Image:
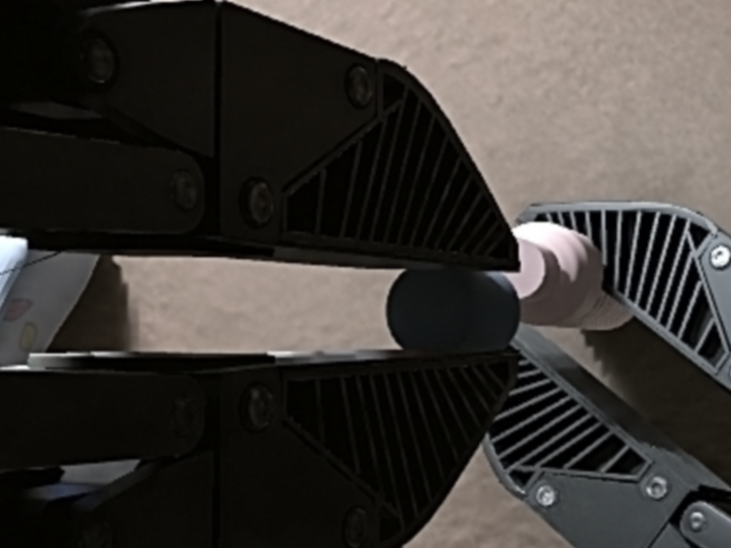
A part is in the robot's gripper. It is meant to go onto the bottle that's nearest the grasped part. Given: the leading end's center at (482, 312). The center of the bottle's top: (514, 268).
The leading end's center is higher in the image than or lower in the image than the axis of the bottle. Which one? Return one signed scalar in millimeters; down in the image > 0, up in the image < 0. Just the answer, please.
8

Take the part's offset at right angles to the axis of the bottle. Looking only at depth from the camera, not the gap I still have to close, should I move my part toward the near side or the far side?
Toward the far side.

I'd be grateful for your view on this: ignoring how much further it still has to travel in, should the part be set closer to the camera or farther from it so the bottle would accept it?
farther

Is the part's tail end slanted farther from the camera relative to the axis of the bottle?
yes

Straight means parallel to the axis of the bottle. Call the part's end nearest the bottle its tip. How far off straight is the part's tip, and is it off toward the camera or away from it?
15°, toward the camera

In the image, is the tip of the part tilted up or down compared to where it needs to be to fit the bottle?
up

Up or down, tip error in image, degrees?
Up 2°
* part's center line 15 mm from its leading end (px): (425, 310)
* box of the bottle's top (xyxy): [483, 237, 544, 299]
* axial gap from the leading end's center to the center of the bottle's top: 27 mm
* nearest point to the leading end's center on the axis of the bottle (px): (463, 258)
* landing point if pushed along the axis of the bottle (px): (530, 316)
